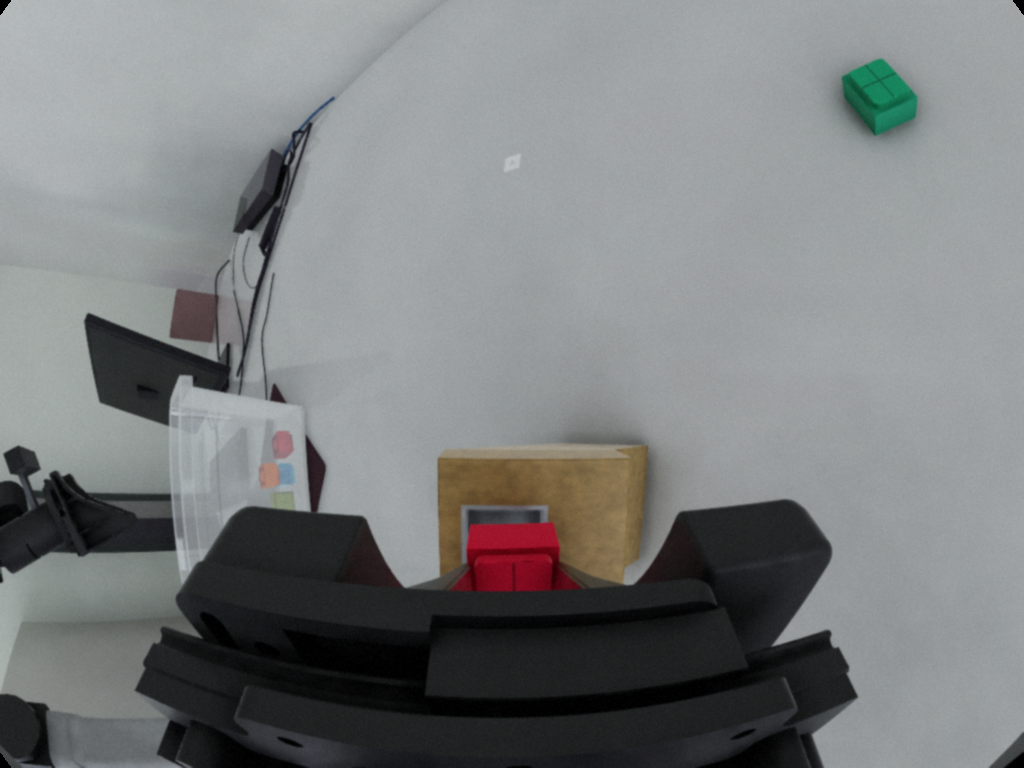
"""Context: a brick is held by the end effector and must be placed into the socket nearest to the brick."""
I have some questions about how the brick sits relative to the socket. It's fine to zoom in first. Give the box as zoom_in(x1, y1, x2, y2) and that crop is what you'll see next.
zoom_in(430, 450, 620, 640)
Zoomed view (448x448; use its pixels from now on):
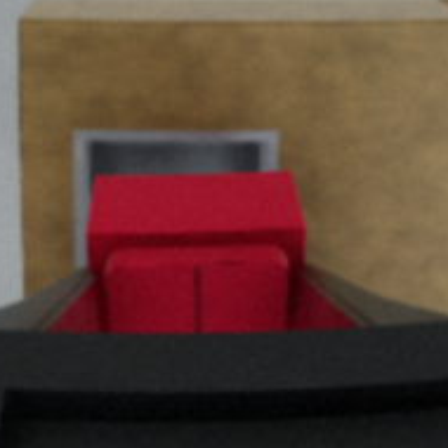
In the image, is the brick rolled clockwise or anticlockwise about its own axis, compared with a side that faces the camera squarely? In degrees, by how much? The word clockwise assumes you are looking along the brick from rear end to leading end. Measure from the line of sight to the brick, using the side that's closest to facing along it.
1° clockwise
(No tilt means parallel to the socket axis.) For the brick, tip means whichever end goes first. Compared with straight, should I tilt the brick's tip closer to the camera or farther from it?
Farther from the camera.
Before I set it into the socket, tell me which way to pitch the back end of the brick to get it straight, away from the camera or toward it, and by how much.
Toward the camera by 9°
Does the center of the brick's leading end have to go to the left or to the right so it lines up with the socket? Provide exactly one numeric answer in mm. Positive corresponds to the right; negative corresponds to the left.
-3.1
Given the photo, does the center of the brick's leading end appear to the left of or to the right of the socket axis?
right
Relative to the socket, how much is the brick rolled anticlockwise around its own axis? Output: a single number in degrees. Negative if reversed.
2
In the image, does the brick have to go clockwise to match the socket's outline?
Yes.
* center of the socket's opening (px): (175, 226)
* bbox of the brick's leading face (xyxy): [94, 170, 291, 334]
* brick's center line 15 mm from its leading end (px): (197, 305)
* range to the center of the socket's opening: 18.9 cm
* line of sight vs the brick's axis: 31°
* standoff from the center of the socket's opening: 15.1 mm
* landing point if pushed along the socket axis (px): (192, 226)
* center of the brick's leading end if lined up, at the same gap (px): (176, 257)
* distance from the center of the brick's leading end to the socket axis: 3.1 mm
